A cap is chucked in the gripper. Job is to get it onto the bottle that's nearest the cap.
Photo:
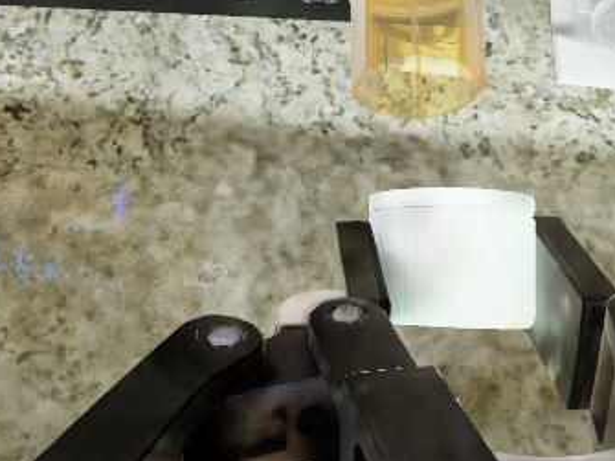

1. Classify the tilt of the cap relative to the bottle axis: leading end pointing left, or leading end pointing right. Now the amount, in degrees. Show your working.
Leading end at [449, 198]
20 mm back along its center line: [448, 300]
If it were straight, that would be at [454, 296]
The difference has a component of 6.2 px left
At about 5.37 px/mm, that's 6.2 / 5.37 = 1.2 mm
Its tail end leans asin(1.2 / 20) = 3° that way, so its leading end points right
Answer: Right, 3 degrees
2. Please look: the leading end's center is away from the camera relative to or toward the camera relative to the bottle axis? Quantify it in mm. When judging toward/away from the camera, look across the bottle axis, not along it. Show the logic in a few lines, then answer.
Leading end at [449, 198], bottle at [417, 88]
Gap along the axis ≈ 20.8 mm
Pushed straight on, it lands at [445, 105]
Its miss has a component of 19.0 px away from the camera
Scale that way ≈ 2.49 px/mm
Offset = 19.0 / 2.49 = 7.6 mm
Answer: Away, 7.6 mm
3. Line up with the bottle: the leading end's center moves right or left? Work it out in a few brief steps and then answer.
Leading end at [449, 198], bottle at [417, 88]
Gap along the axis ≈ 20.8 mm
Pushed straight on, it lands at [445, 105]
Its miss has a component of 27.4 px right
Scale that way ≈ 5.03 px/mm
Offset = 27.4 / 5.03 = 5.4 mm
Answer: Left
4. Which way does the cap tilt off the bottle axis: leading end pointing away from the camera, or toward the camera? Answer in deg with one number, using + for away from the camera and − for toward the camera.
-16
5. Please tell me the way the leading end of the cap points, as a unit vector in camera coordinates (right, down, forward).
[0.04, -0.99, 0.12]
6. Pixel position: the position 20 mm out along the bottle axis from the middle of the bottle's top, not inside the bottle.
[420, 179]
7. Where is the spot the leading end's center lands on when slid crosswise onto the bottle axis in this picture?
[420, 183]
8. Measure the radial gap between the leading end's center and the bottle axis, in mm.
9.4 mm
